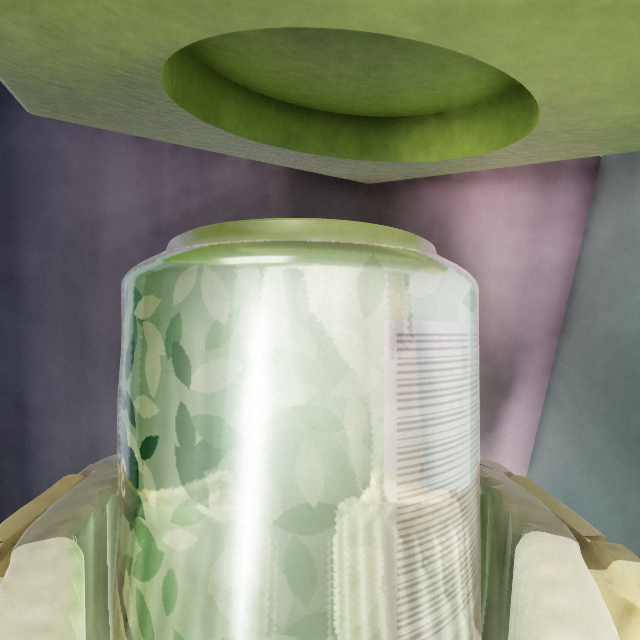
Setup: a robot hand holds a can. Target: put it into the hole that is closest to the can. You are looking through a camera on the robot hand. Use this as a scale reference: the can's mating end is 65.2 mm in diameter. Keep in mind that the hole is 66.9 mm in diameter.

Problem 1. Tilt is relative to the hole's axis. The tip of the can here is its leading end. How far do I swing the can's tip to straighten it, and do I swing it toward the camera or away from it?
14.0°, toward the camera
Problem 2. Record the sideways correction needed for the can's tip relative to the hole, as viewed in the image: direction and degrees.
Right, 5.9°
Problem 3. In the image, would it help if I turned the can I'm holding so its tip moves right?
Yes
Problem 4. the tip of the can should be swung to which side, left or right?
right
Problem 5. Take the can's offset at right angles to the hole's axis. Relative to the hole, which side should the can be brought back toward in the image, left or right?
Right
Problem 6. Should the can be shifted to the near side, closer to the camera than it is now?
No
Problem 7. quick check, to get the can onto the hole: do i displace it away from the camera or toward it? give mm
away from the camera, 2.9 mm
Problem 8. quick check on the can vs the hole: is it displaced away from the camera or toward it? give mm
toward the camera, 2.9 mm
